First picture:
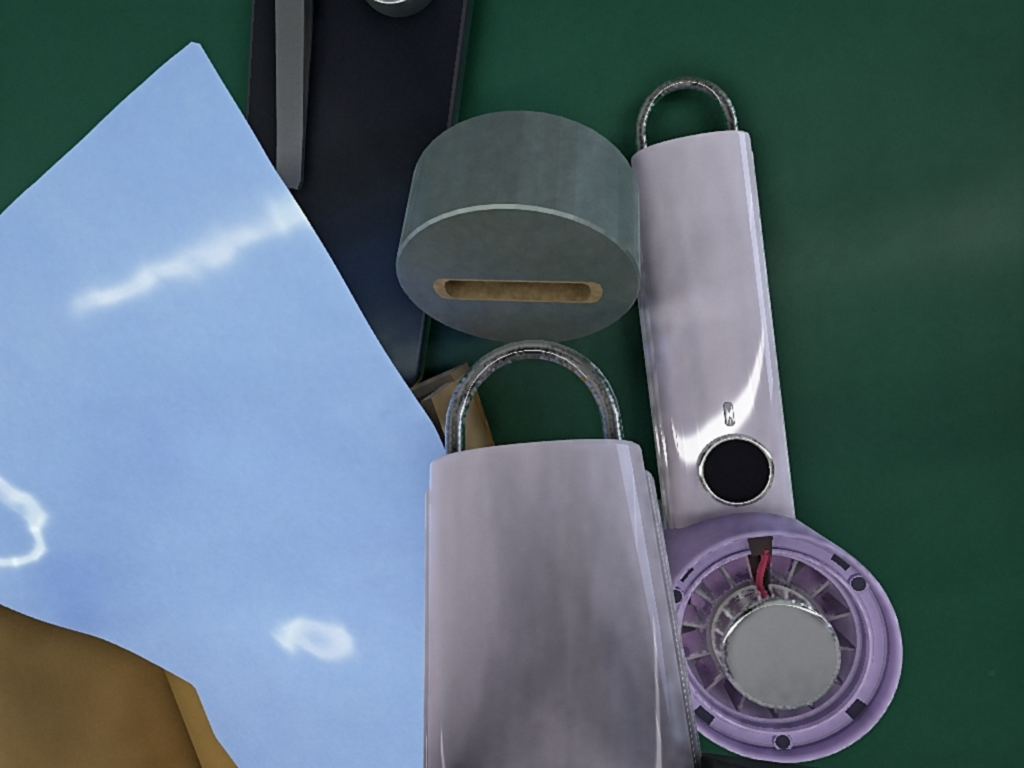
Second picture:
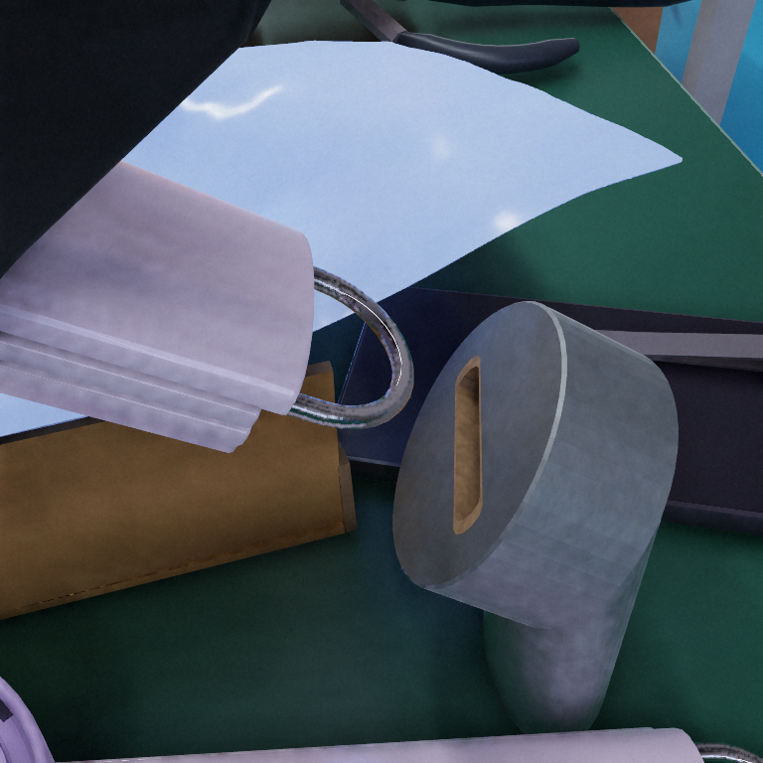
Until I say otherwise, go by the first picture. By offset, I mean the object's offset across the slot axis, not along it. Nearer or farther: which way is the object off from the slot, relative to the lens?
Nearer

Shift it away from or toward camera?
Away

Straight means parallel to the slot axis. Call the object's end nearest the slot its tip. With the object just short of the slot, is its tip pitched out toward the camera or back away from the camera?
Back away from the camera

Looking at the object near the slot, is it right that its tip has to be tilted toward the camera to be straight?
Yes

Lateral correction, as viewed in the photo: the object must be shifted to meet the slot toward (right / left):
Left

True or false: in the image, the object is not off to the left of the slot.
True

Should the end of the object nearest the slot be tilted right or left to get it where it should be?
right
